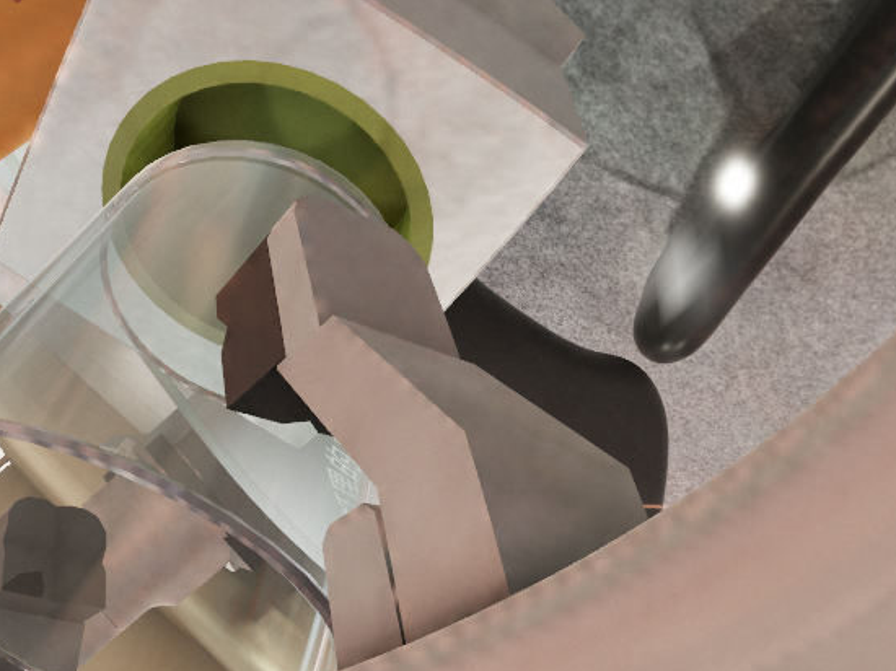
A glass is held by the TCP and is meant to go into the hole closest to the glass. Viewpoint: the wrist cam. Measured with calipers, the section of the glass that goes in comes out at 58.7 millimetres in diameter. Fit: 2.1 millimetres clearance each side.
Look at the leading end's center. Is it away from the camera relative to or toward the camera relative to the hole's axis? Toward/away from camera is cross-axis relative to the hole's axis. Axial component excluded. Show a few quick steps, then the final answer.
Leading end at [253, 278], hole at [259, 225]
Gap along the axis ≈ 23.1 mm
Pushed straight in, it lands at [282, 214]
Its miss has a component of 19.8 px toward the camera
Scale that way ≈ 4.06 px/mm
Offset = 19.8 / 4.06 = 4.9 mm
=> toward
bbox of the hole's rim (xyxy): [120, 83, 410, 344]
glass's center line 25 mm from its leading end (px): [210, 368]
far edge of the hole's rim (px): [211, 326]
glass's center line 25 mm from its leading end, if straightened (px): [210, 369]
